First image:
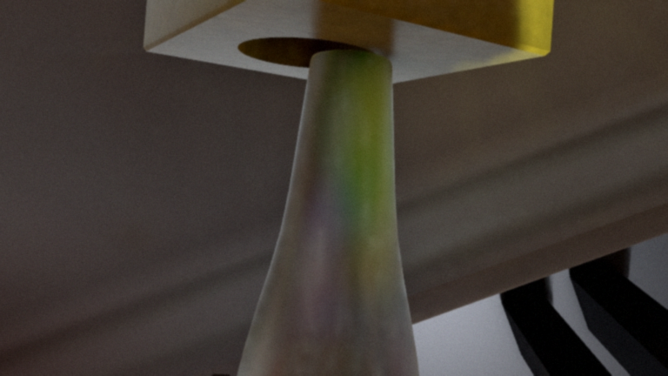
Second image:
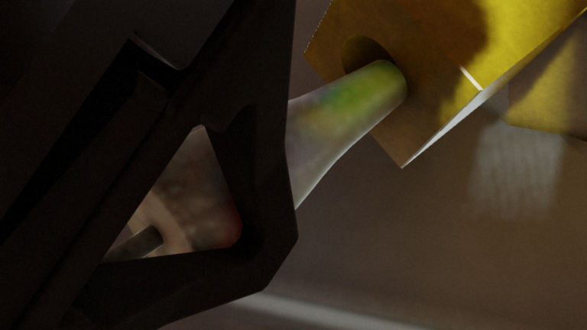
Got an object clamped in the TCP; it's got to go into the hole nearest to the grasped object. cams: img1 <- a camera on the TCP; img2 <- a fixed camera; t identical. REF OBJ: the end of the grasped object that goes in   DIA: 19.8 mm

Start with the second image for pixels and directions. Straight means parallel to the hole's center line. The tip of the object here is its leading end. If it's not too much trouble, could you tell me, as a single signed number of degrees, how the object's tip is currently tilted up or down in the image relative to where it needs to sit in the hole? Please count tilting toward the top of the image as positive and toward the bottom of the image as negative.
-2°
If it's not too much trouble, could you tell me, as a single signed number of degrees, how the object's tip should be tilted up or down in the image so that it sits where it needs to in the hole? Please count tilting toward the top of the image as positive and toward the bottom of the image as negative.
+2°
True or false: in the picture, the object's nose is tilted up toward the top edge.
False
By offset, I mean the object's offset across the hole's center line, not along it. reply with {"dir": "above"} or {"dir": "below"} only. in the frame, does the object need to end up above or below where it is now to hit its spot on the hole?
{"dir": "above"}
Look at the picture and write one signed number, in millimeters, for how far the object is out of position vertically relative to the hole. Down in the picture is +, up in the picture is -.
+4 mm
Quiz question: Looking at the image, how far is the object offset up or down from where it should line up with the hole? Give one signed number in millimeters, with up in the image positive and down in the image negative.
-4 mm
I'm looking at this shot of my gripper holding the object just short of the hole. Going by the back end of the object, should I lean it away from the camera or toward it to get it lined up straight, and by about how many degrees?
Away from the camera, 2°
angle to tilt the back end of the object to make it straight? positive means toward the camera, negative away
-2°
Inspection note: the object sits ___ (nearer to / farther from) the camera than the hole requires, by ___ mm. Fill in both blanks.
Nearer to, 5 mm
